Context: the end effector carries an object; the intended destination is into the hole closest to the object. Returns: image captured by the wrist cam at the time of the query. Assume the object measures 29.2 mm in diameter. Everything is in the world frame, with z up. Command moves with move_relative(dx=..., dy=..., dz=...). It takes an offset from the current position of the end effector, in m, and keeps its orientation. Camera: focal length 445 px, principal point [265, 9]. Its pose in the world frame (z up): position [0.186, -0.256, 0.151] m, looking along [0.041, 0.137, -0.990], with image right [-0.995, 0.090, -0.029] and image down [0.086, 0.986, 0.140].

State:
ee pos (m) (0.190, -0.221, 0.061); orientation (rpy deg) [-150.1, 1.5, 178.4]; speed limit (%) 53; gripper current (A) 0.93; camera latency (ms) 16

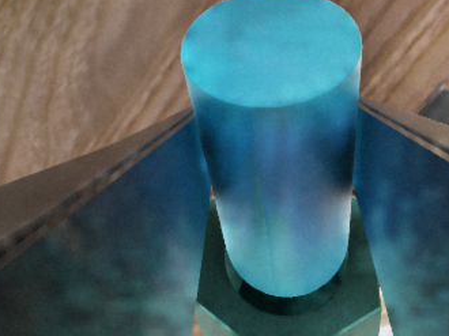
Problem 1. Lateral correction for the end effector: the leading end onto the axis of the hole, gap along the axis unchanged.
move_relative(dx=0.001, dy=0.000, dz=0.000)

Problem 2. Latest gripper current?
0.93 A

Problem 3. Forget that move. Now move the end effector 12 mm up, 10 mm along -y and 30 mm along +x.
move_relative(dx=0.030, dy=-0.010, dz=0.012)
